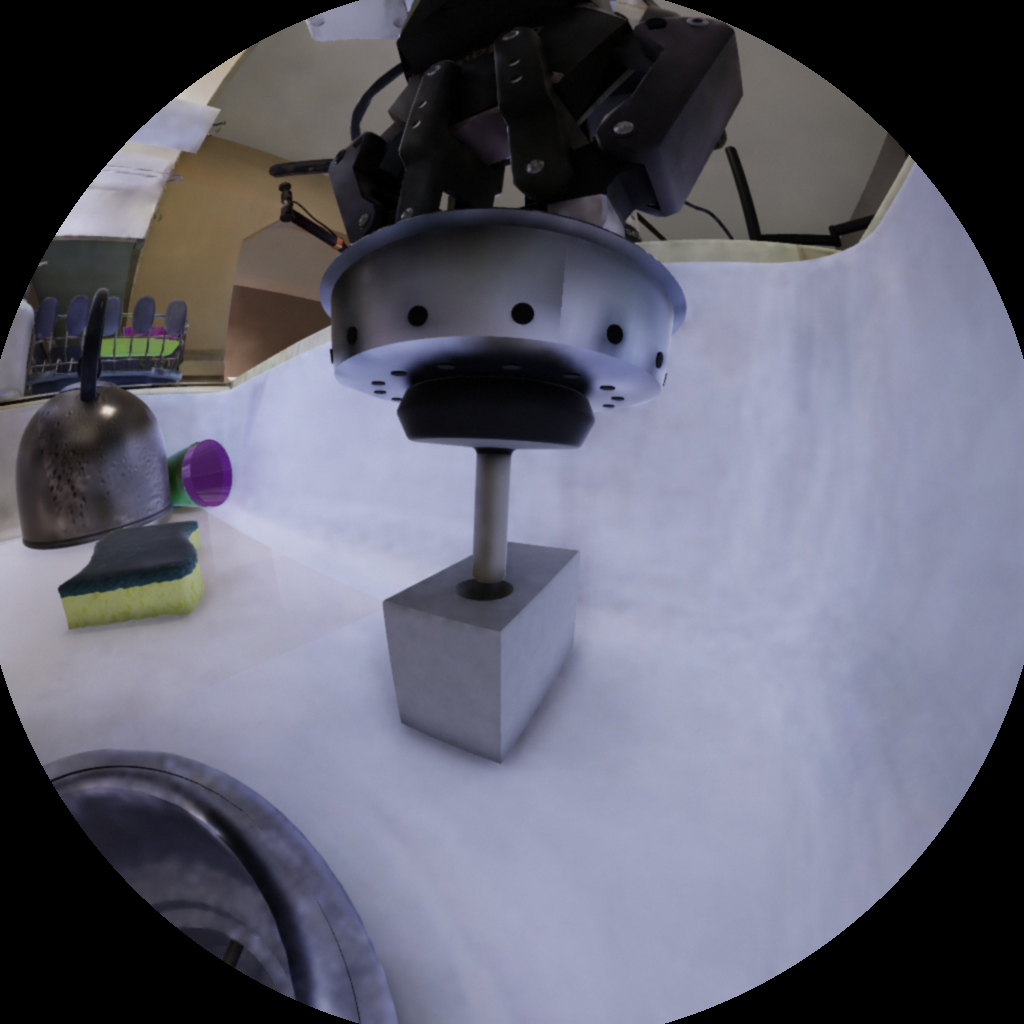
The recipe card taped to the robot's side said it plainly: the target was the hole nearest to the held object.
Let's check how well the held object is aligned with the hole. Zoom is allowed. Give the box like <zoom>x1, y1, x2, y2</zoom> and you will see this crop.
<zoom>410, 430, 600, 620</zoom>
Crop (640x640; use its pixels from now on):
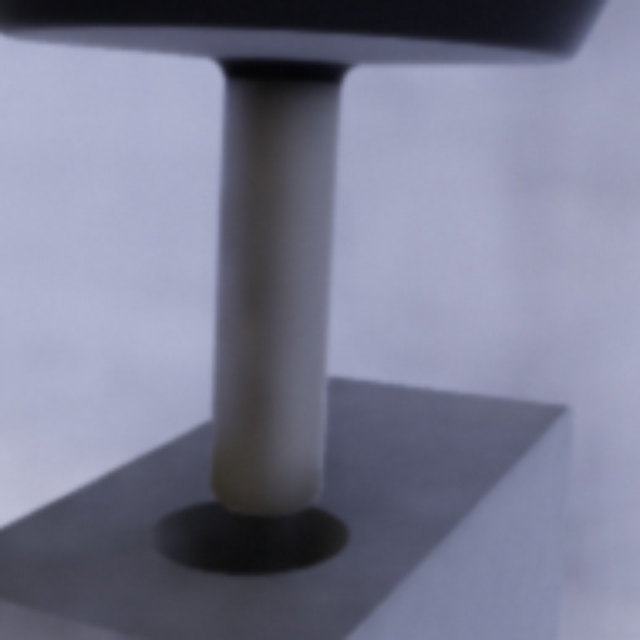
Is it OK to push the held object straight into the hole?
No. Tilt the held object's back end 2° to the left and 3° toward the viewer, pivoting on its bottom. Then push it straight in.
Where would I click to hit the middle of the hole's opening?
(249, 534)
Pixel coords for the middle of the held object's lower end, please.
(265, 505)
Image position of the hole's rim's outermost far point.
(249, 498)
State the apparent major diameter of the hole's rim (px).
199
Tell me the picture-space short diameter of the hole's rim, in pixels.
76
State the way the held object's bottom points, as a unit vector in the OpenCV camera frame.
[-0.05, 0.99, 0.14]
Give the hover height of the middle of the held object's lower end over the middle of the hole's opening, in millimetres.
1.5
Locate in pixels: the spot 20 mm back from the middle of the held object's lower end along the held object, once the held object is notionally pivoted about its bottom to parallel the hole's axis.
(264, 218)
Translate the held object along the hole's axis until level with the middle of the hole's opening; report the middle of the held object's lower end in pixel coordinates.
(265, 524)
